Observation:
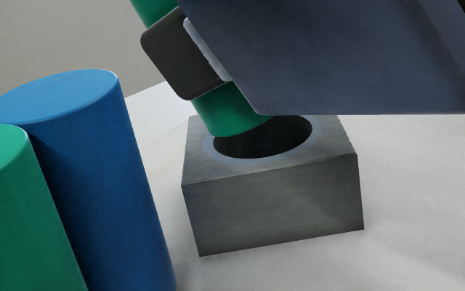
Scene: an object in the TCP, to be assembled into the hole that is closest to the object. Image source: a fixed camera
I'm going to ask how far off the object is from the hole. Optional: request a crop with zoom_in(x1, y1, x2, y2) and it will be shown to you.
zoom_in(150, 10, 380, 240)
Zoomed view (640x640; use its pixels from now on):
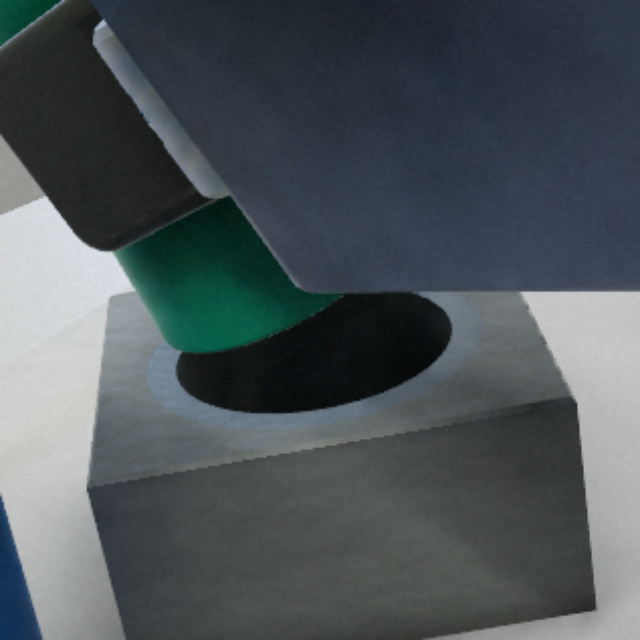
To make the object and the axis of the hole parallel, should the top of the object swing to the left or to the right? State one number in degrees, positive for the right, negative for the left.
+17.5
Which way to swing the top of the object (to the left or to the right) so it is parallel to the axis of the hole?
right
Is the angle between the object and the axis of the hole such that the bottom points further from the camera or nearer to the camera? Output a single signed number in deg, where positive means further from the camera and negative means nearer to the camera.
-0.6
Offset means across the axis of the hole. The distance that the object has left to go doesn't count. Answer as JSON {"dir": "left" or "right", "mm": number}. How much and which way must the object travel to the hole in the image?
{"dir": "right", "mm": 1.8}
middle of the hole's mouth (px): [312, 345]
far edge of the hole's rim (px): [302, 291]
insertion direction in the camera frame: [0.18, 0.88, 0.43]
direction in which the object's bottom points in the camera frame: [0.47, 0.79, 0.39]
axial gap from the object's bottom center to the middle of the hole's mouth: 8.3 mm
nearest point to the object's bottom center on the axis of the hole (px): [300, 276]
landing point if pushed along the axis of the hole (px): [295, 342]
